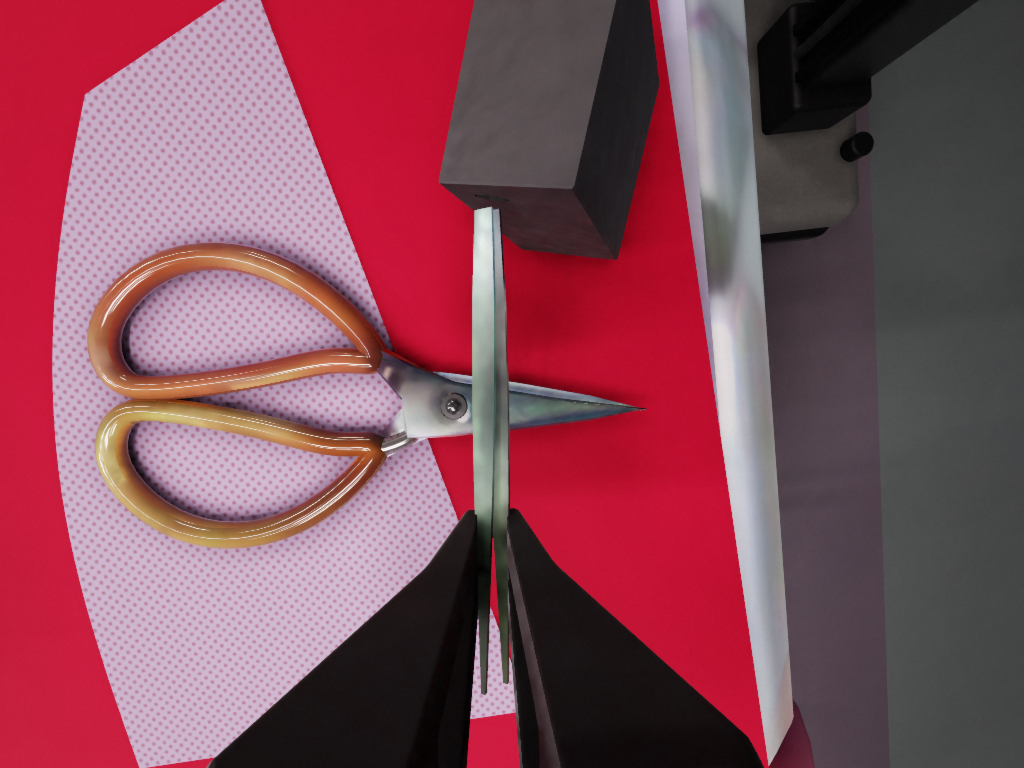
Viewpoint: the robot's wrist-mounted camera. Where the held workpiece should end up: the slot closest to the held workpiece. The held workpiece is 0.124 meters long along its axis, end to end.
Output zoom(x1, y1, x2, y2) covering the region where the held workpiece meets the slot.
zoom(360, 110, 600, 350)
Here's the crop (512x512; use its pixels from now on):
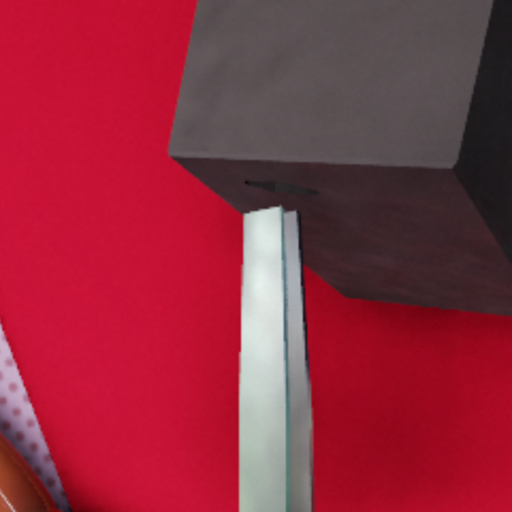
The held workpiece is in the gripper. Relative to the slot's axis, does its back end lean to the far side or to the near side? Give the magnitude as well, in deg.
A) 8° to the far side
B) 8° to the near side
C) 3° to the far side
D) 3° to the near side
B
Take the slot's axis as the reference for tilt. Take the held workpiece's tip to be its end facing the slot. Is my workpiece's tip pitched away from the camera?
Yes.
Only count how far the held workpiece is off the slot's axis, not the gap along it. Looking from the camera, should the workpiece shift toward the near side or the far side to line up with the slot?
Far side
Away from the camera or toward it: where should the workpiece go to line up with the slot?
Away from it
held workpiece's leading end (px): (272,211)
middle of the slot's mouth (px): (281,187)
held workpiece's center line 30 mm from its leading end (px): (275,458)
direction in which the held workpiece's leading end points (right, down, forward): [-0.02, -1.00, 0.02]
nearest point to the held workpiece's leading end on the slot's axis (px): (272,233)
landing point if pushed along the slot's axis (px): (282,161)
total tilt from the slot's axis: 15°
